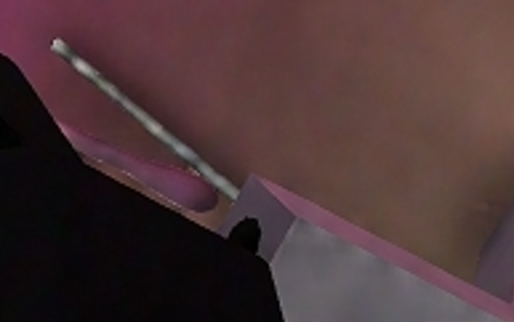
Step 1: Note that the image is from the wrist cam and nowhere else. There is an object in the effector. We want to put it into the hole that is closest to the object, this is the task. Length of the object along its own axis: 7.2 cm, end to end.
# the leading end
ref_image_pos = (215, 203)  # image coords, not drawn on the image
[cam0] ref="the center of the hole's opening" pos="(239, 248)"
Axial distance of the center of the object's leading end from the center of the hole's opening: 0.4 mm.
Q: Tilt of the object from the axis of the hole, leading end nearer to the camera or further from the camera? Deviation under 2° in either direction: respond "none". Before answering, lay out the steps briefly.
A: If it were straight, the object would be seen about 62° from end-on
It's seen about 51° from end-on
Its back end leans 62 - 51 = 11° nearer to the camera, so its leading end points further from the camera
Answer: Further
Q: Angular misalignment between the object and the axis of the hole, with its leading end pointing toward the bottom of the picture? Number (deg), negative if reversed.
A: -2
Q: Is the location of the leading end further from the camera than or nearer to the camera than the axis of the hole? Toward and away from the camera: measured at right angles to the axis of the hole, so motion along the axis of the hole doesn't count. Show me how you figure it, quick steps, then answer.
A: Leading end at (215, 203), hole at (239, 248)
Gap along the axis ≈ 0.4 mm
Pushed straight in, it lands at (218, 204)
Its miss has a component of 38.2 px further from the camera
Scale that way ≈ 4.23 px/mm
Offset = 38.2 / 4.23 = 9.0 mm
Answer: Further
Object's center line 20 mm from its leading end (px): (86, 144)
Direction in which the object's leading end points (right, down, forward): [0.76, 0.44, 0.48]
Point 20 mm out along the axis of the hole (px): (93, 176)
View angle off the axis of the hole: 61°
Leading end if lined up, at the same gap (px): (236, 247)
